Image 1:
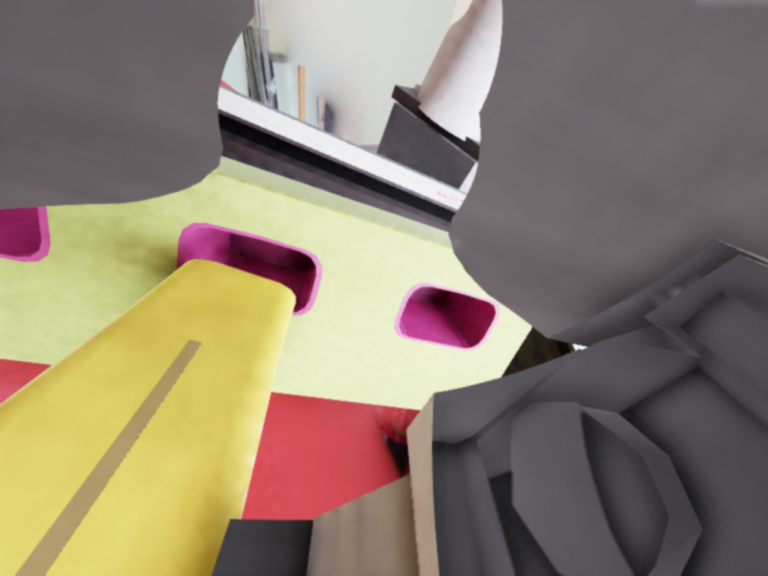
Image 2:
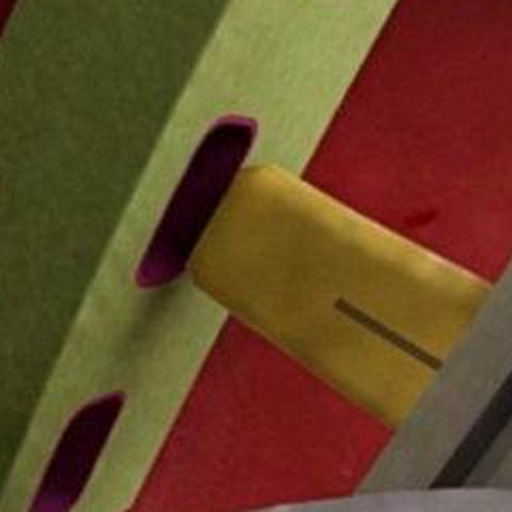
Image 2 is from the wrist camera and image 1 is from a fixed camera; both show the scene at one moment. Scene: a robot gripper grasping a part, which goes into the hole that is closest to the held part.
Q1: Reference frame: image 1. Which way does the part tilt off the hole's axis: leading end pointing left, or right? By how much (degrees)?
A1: 6 degrees right
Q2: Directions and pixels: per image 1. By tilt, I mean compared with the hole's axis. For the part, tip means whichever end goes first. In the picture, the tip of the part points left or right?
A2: right
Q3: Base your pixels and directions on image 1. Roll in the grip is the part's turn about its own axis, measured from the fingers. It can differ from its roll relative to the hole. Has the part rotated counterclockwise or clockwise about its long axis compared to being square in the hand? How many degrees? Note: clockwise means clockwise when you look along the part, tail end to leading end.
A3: 8 degrees clockwise
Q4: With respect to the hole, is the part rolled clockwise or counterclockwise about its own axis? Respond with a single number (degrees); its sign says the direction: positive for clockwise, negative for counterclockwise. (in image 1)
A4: 6
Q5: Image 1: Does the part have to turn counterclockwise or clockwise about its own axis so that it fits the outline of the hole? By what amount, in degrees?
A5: 6 degrees counterclockwise
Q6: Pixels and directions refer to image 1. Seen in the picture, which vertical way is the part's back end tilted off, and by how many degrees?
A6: Down, 10°
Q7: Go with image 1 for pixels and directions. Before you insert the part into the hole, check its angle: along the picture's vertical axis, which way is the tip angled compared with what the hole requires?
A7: Up
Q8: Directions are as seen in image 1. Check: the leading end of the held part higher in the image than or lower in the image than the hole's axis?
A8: lower
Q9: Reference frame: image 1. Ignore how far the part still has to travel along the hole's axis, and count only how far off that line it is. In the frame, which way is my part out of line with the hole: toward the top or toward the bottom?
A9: bottom
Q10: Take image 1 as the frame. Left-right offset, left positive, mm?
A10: 1 mm
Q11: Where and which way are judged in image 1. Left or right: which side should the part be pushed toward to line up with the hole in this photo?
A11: right
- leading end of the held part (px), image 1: [246, 287]
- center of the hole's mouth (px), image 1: [252, 273]
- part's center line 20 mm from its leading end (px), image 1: [210, 341]
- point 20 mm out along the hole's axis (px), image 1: [227, 307]
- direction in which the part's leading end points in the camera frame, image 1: [-0.05, -0.57, 0.82]
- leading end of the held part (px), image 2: [219, 215]
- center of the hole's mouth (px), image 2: [196, 203]
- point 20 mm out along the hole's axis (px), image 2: [281, 260]
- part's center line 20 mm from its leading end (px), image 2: [308, 273]
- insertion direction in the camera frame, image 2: [-0.84, -0.50, 0.22]
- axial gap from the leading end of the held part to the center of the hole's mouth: 4 mm
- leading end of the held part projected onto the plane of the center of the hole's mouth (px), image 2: [203, 204]
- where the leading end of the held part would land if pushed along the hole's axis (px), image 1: [250, 281]
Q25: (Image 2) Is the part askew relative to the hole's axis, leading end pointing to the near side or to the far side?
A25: near side
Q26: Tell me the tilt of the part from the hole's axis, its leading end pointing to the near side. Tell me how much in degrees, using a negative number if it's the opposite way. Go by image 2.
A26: 12
